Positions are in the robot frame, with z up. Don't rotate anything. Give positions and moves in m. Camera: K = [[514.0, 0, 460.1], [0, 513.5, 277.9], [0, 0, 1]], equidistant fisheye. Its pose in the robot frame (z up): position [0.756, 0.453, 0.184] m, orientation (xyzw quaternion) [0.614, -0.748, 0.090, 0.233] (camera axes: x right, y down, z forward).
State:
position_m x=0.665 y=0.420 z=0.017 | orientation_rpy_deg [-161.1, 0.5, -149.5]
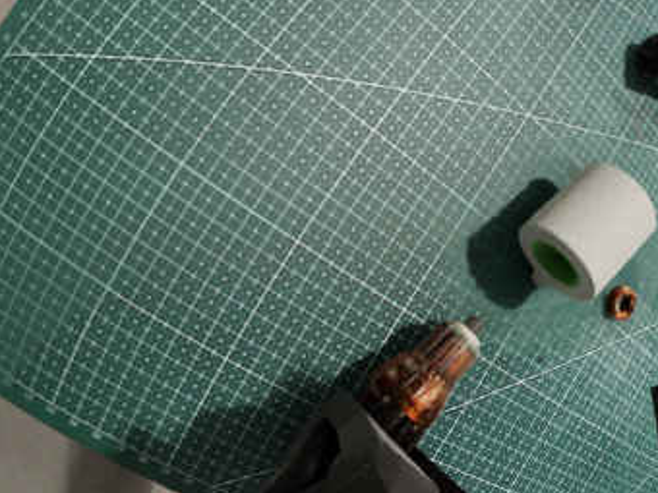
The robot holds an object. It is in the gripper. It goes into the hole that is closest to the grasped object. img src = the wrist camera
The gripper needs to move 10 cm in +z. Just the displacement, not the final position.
x=0.000 y=0.000 z=0.100
